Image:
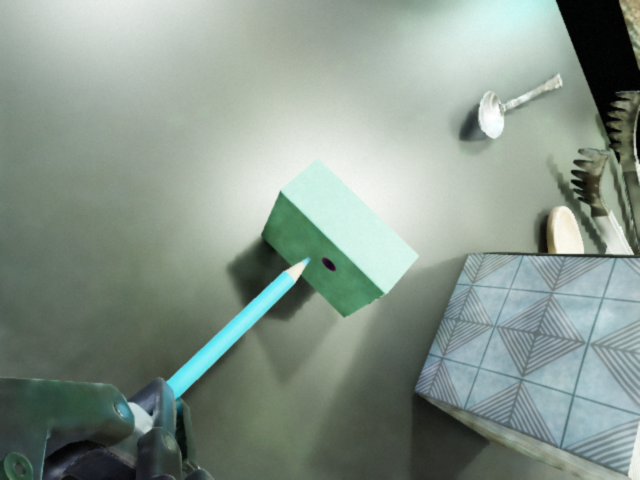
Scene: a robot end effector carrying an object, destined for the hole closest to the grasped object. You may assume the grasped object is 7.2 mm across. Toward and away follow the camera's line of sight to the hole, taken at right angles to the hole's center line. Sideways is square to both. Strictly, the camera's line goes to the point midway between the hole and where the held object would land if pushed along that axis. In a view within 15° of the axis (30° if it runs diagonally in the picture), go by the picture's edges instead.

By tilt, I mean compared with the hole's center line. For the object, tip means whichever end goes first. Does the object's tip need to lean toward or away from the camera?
It needs to lean toward the camera.
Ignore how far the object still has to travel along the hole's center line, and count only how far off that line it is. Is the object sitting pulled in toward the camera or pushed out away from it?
Pulled in toward the camera, 2.3 mm.
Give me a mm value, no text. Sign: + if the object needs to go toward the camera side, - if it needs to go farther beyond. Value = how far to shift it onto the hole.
-2.3
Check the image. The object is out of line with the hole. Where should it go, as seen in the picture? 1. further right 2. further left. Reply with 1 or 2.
1
